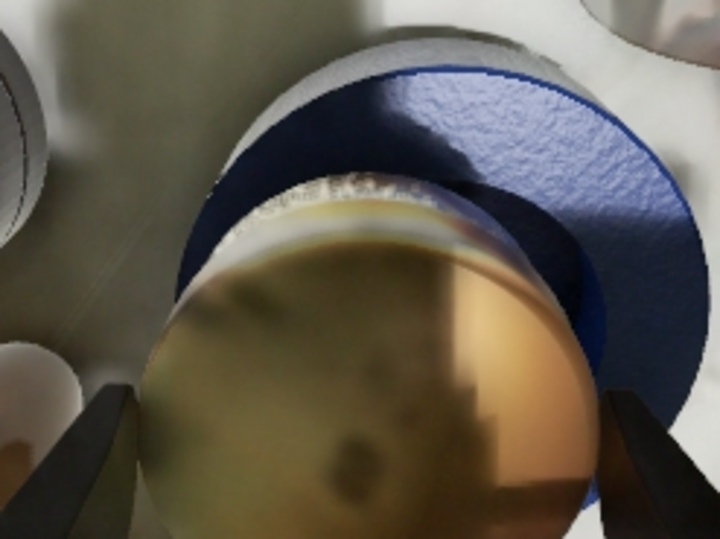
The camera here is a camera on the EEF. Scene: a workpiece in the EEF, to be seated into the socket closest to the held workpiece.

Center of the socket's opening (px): x=438, y=341
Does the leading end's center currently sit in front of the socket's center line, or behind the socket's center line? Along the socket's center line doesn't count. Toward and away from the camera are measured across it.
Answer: In front
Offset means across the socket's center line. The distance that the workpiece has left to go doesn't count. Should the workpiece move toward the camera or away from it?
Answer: away
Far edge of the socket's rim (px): x=444, y=478
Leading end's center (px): x=367, y=349
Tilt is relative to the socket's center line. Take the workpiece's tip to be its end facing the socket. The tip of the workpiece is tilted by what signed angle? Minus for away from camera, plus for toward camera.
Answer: -2°
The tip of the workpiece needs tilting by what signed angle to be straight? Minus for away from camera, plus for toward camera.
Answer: +2°
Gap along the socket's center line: 24.8 mm
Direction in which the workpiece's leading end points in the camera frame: [0.02, -0.43, 0.90]
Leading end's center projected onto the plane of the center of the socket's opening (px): x=368, y=298
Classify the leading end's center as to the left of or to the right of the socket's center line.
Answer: Left
